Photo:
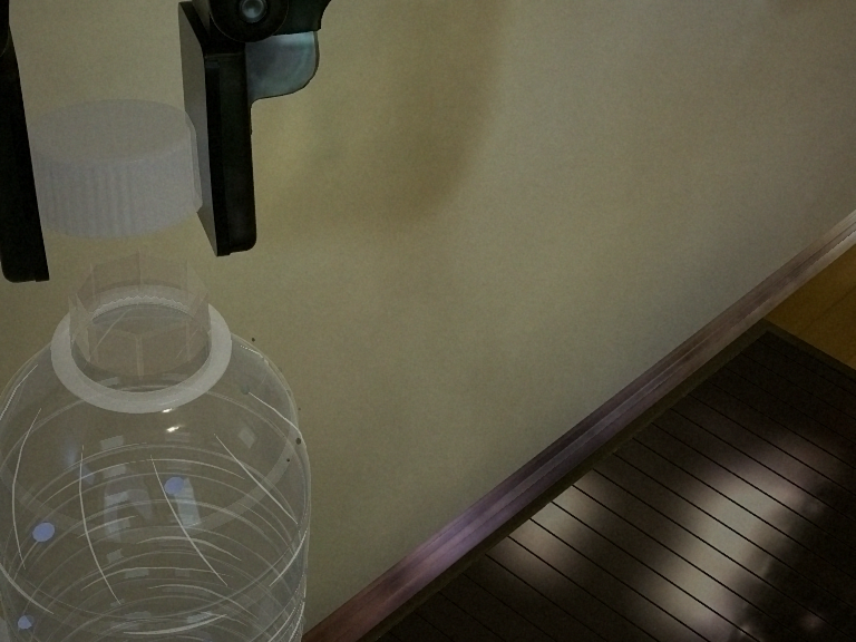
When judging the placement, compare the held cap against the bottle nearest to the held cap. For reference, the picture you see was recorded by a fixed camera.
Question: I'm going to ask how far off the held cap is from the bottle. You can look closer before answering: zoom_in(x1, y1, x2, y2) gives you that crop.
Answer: zoom_in(0, 60, 360, 420)
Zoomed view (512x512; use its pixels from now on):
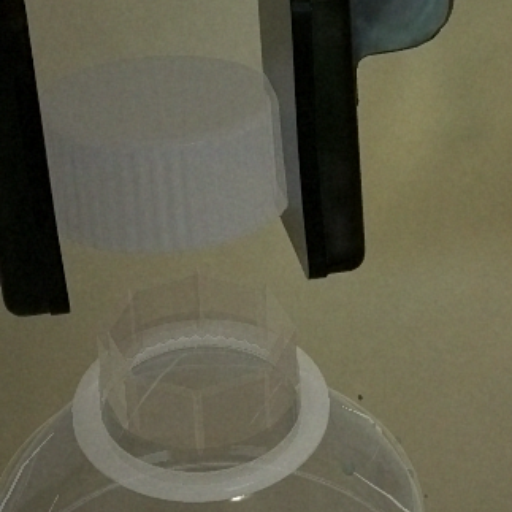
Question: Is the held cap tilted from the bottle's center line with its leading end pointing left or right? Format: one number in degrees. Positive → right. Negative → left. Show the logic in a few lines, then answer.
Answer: Leading end at [167, 201]
10 mm back along its center line: [159, 123]
If it were straight, that would be at [162, 134]
The difference has a component of 2.4 px left
At about 8.79 px/mm, that's 2.4 / 8.79 = 0.3 mm
Its upper end leans asin(0.3 / 10) = 2° that way, so its leading end points right
Answer: 2
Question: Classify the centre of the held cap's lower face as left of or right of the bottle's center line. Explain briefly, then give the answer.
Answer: Leading end at [167, 201], bottle at [197, 330]
Gap along the axis ≈ 16.0 mm
Pushed straight on, it lands at [174, 302]
Its miss has a component of 20.6 px left
Scale that way ≈ 8.27 px/mm
Offset = 20.6 / 8.27 = 2.5 mm
Answer: left
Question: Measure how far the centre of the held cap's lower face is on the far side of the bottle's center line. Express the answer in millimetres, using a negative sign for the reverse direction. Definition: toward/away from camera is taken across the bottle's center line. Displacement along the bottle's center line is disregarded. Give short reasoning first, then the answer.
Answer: Leading end at [167, 201], bottle at [197, 330]
Gap along the axis ≈ 16.0 mm
Pushed straight on, it lands at [174, 302]
Its miss has a component of 29.6 px farther from the camera
Scale that way ≈ 5.43 px/mm
Offset = 29.6 / 5.43 = 5.5 mm
Answer: 5.5
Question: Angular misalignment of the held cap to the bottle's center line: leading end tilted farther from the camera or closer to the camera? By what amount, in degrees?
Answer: closer, 15 degrees
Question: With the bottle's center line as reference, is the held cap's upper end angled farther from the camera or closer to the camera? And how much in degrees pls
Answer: farther, 15 degrees
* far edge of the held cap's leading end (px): [165, 153]
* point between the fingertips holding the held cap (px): [178, 256]
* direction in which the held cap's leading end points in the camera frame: [-0.01, 0.87, 0.49]
